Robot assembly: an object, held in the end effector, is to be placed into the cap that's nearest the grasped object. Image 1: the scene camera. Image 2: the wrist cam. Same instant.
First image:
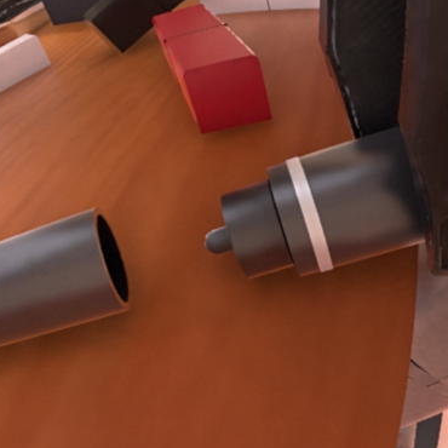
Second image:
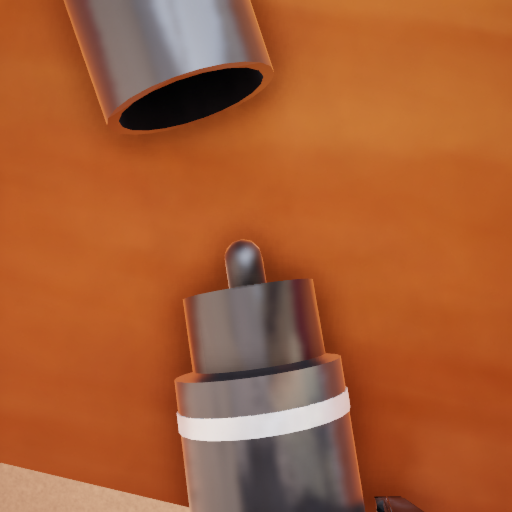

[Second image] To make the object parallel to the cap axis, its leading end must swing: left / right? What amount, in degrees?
10.8° left

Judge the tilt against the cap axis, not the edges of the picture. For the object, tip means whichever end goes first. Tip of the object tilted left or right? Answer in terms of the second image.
Right

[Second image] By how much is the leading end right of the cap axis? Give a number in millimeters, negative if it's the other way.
+0.1

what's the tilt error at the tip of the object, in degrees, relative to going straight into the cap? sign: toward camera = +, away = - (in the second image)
-9.2°

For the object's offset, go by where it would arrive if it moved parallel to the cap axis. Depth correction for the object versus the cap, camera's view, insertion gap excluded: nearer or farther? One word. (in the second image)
nearer

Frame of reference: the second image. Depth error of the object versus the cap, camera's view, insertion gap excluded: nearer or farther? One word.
farther
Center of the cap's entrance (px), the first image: (113, 258)
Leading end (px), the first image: (205, 246)
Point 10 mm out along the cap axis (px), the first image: (162, 243)
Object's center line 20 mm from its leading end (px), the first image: (303, 216)
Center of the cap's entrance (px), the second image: (192, 101)
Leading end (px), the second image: (240, 239)
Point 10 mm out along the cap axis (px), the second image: (219, 179)
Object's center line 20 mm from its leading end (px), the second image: (262, 395)
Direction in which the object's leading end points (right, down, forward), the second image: [-0.14, -0.98, 0.12]
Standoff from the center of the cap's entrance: 17.8 mm
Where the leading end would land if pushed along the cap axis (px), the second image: (196, 109)
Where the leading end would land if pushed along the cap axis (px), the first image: (119, 272)

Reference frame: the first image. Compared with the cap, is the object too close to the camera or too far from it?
Too far

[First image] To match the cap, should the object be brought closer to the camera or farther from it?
Closer

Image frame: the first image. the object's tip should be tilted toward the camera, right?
yes

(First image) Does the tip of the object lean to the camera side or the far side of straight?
It leans to the far side, by 14.1°.
